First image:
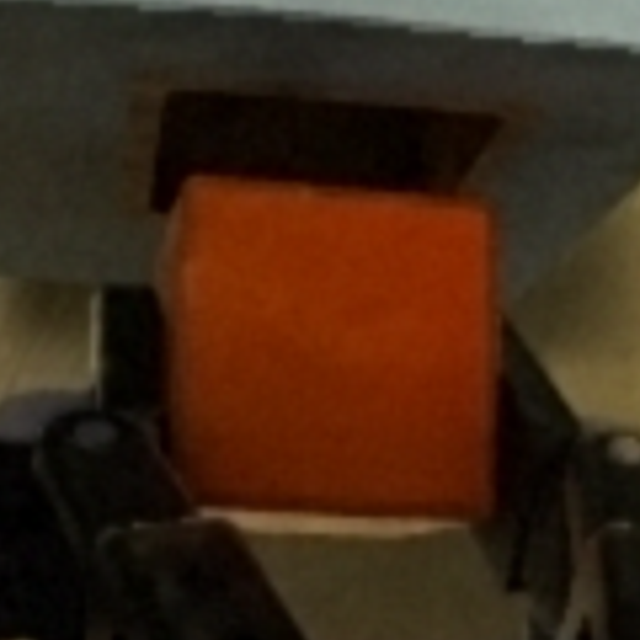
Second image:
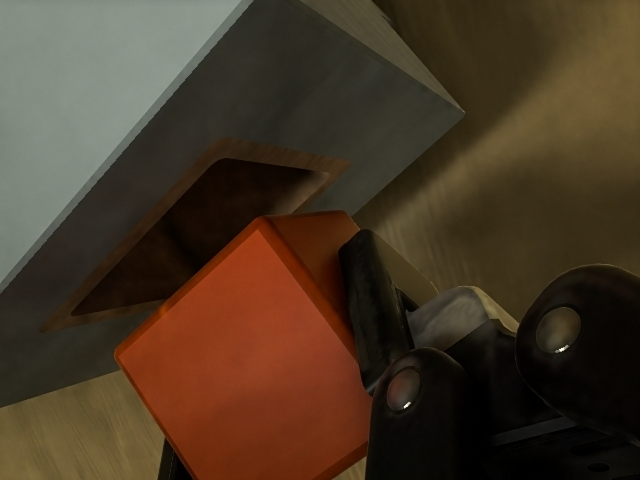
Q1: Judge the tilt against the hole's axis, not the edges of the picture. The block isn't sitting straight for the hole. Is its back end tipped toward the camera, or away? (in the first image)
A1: Away
